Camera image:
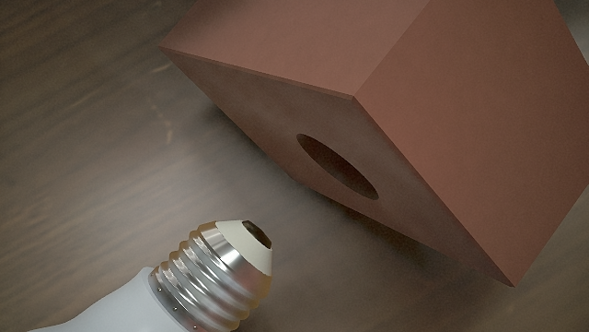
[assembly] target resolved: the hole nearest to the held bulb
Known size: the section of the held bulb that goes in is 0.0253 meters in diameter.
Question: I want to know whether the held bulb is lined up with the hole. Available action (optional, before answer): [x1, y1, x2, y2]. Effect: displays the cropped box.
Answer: [120, 32, 420, 332]
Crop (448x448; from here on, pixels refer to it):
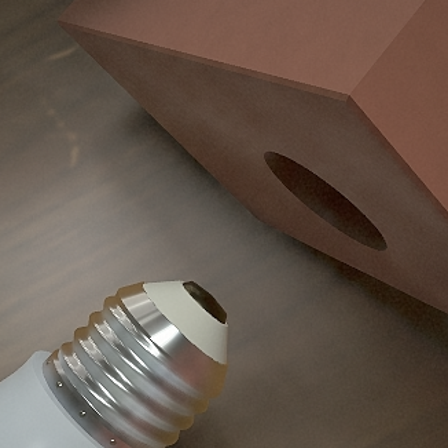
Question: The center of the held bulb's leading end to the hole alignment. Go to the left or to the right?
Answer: right
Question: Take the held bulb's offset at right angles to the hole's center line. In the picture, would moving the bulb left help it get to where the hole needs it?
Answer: No
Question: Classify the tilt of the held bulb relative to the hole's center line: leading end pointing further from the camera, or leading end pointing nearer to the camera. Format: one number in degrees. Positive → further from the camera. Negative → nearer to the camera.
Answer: -10.0
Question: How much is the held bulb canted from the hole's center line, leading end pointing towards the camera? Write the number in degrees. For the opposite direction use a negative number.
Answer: 10.0
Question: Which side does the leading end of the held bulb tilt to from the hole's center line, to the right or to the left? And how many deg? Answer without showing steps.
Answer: 5.2° right
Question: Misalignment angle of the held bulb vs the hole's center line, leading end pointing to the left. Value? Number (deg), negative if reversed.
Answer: -5.2
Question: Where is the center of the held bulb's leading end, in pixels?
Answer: (212, 295)
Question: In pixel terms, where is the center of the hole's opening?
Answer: (324, 201)
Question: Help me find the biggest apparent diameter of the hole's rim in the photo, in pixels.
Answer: 155
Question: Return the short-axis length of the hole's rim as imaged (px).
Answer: 31
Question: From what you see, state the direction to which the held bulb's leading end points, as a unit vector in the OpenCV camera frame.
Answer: [0.69, -0.72, -0.01]
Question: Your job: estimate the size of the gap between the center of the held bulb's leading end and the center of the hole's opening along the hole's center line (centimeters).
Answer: 2.43
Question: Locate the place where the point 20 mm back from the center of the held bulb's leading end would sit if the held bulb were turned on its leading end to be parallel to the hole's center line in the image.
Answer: (136, 390)
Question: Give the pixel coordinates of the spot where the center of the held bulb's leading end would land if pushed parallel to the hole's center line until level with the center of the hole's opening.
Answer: (300, 184)
